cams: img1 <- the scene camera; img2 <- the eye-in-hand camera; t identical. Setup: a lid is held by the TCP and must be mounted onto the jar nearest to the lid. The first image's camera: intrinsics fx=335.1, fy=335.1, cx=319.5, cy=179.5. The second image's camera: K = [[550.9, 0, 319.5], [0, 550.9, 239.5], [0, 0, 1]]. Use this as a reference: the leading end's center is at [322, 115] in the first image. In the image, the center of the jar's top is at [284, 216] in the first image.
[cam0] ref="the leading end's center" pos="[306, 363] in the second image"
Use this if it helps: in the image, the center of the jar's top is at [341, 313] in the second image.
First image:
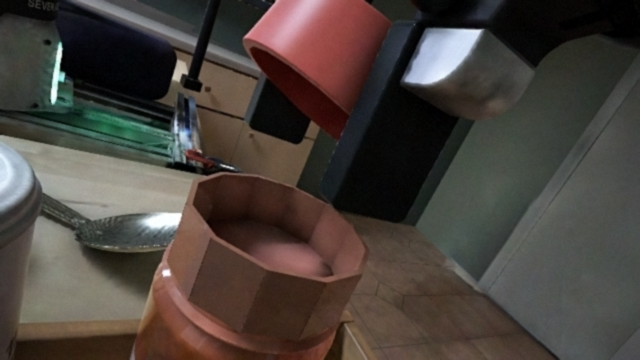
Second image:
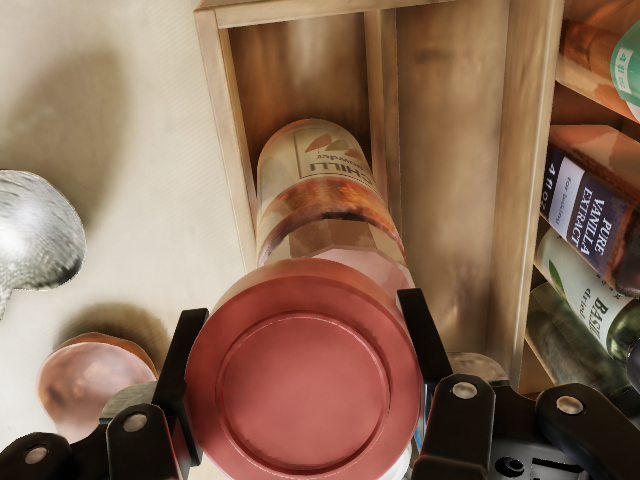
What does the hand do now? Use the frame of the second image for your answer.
Swing the lid's tail end 3 degrees to the right and 22 degrees further from the camera, pivoting on its leading end. Shift the lid 12.1 mm to the right and 6.4 mm further from the camera. Then guide it straight on.
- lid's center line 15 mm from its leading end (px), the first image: [357, 74]
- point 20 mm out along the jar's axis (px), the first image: [313, 148]
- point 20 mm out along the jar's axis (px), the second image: [350, 357]
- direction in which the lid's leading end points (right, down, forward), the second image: [0.01, -0.14, 0.99]
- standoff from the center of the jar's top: 26.6 mm
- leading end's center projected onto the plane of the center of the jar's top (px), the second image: [299, 303]
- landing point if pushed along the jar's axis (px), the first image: [287, 197]
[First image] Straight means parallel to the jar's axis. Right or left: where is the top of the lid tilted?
right
